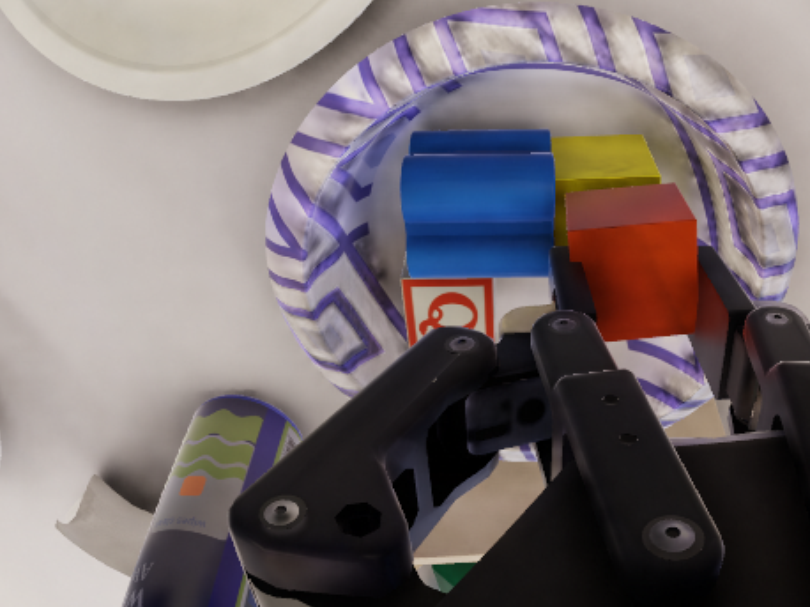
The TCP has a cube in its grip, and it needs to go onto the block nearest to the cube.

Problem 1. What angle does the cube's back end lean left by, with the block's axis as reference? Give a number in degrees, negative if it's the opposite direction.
0

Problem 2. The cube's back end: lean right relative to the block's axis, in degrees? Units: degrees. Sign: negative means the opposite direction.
0

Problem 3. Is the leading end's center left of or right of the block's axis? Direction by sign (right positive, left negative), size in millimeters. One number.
3.7

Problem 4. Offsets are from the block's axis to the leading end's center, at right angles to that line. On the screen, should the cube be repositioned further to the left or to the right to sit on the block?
It should be repositioned further to the left.

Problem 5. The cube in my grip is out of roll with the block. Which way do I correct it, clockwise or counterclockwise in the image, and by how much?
Clockwise, by 4°.

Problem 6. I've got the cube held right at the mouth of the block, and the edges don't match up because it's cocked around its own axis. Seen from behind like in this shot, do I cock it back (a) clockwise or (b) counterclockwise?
a

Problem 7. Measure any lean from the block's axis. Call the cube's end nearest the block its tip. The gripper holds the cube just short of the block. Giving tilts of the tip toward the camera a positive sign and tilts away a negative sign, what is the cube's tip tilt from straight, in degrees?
-10°

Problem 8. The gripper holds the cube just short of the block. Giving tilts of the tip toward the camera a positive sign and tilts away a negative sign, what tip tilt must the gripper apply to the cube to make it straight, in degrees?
+10°

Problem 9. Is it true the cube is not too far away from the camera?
No

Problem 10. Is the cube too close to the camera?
No.

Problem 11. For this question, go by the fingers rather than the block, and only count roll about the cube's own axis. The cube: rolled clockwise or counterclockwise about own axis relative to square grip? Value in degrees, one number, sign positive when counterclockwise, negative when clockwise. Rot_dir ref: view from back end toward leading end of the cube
7

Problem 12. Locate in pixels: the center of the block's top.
(606, 225)

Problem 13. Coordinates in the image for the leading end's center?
(624, 239)

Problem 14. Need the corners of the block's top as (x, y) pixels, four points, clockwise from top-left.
(551, 179), (662, 175), (656, 268), (553, 273)

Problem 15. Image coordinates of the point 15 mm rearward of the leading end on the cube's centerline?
(629, 261)

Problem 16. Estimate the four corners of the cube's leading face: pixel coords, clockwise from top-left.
(564, 192), (675, 182), (679, 283), (574, 293)

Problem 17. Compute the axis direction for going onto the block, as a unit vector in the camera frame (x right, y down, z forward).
[-0.04, -0.53, 0.85]

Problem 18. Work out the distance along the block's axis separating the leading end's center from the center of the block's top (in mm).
6.2

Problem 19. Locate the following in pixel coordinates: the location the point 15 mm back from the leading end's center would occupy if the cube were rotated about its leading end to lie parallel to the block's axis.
(632, 270)
